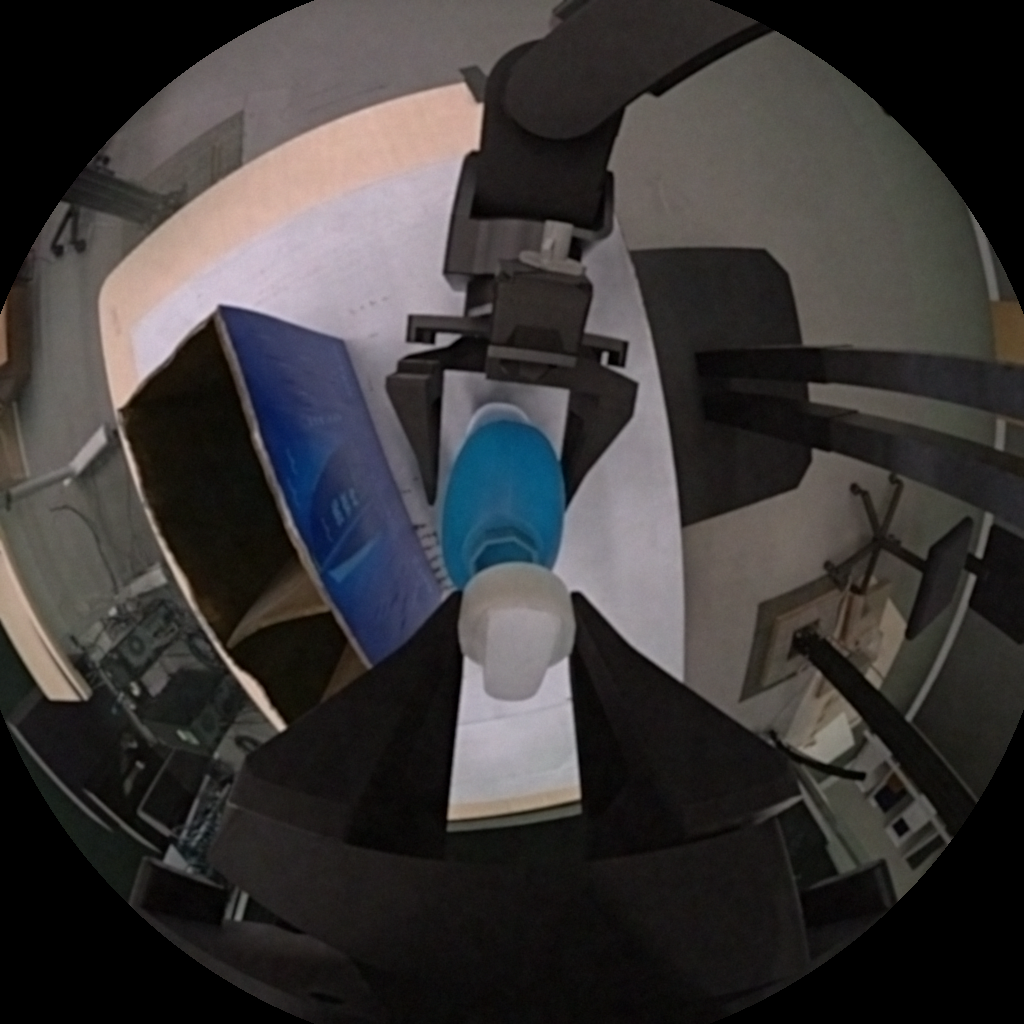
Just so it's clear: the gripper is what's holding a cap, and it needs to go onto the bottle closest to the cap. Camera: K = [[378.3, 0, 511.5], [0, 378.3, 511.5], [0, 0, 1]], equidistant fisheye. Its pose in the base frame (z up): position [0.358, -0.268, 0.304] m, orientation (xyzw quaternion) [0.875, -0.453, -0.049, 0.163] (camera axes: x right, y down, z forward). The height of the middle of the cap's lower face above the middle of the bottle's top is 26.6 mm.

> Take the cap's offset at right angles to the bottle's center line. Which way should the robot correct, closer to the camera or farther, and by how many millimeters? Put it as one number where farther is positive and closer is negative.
+2.5 mm

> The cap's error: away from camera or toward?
Toward the camera.

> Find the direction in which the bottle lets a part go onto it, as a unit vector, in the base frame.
[0.00, 0.00, -1.00]

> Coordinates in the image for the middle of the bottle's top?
(505, 570)

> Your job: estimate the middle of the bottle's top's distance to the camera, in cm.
13.6 cm

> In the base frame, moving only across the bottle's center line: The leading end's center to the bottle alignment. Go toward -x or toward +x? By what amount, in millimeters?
3.4 mm -x

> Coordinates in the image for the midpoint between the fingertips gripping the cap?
(516, 606)

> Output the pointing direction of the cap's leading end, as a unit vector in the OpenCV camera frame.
[0.01, -0.52, 0.86]

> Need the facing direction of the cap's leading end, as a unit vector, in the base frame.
[0.21, 0.07, -0.98]

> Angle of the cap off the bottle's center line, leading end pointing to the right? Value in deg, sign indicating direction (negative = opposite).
5

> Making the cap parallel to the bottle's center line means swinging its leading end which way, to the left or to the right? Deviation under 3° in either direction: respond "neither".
left

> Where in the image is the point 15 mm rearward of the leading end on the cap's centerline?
(516, 643)

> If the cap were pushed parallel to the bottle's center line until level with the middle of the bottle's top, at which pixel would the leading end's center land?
(510, 563)

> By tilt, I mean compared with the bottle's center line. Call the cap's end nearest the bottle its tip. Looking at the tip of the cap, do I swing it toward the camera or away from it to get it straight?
Away

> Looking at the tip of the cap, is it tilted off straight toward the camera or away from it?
Toward

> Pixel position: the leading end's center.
(516, 603)
